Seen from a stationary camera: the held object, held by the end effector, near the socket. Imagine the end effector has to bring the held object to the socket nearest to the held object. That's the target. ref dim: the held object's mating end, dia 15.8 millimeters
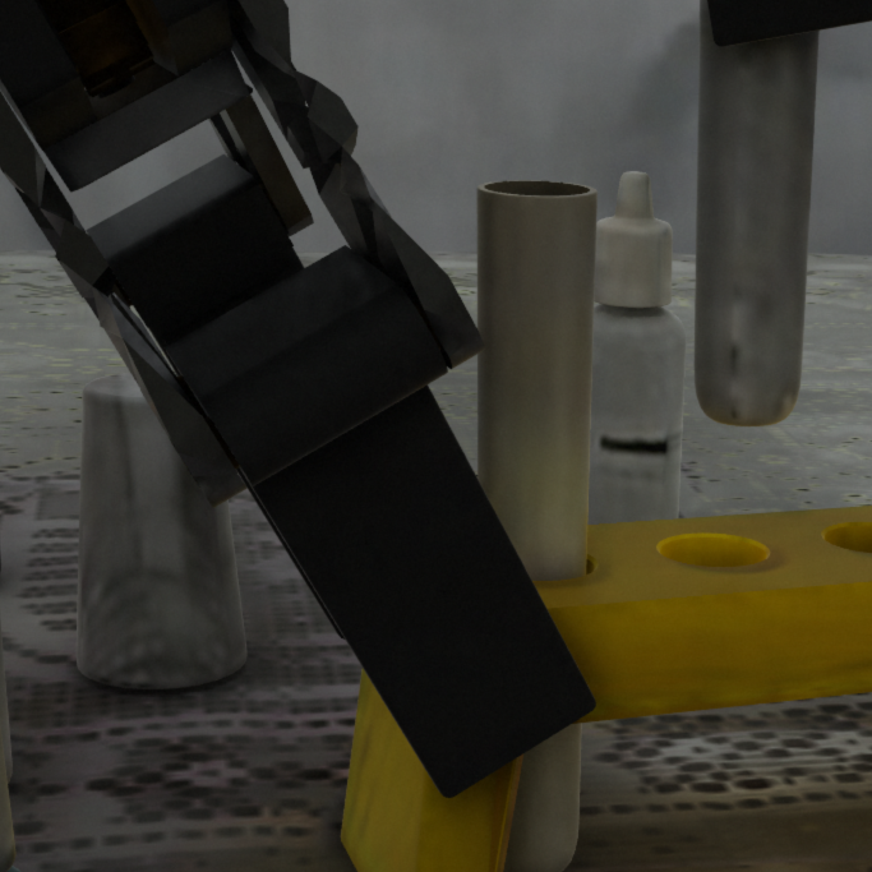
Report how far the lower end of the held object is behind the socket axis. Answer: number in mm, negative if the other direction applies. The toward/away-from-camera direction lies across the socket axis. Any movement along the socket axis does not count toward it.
+6.2
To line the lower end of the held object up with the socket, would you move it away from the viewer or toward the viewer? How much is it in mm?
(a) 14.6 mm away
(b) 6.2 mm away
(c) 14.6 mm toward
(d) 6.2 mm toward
d
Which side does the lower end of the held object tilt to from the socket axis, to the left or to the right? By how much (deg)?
right, 1°
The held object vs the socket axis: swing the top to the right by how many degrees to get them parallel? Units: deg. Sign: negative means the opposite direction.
+1
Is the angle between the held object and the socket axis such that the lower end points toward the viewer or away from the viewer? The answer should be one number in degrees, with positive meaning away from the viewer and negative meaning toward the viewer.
0
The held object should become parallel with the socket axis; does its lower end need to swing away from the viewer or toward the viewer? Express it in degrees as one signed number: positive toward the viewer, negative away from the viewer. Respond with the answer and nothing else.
0
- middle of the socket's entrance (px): (713, 549)
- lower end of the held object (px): (746, 419)
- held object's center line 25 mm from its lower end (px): (751, 249)
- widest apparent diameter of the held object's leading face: 89 px
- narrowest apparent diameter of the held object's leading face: 20 px
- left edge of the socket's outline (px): (659, 546)
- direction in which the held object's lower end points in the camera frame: [-0.02, 0.94, 0.35]
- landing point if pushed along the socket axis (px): (739, 539)
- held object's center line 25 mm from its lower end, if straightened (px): (756, 249)
